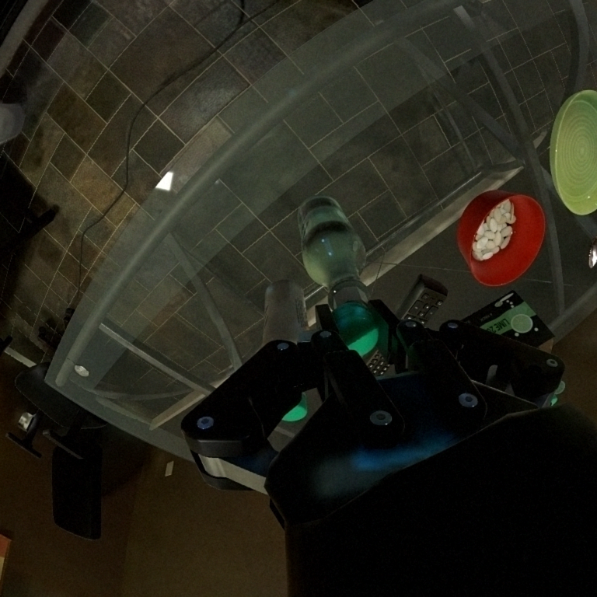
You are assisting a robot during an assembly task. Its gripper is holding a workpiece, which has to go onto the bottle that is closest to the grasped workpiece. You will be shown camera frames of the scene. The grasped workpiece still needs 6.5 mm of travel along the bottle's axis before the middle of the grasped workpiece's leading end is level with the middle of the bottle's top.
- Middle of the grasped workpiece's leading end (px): (349, 322)
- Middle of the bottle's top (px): (353, 313)
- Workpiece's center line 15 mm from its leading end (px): (355, 336)
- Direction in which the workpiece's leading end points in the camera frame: [-0.05, -0.40, 0.92]
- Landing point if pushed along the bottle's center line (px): (347, 315)
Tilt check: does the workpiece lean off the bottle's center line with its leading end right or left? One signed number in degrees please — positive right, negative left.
-4
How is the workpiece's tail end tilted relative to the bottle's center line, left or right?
Right
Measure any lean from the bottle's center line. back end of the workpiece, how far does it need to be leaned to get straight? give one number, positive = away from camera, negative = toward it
+12°
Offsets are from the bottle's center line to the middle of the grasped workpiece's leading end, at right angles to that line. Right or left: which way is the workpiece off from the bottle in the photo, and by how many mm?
Left, 4 mm
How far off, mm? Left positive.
4 mm
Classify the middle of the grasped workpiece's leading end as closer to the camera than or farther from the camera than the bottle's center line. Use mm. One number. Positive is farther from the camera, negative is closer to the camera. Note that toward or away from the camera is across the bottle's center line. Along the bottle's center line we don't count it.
0
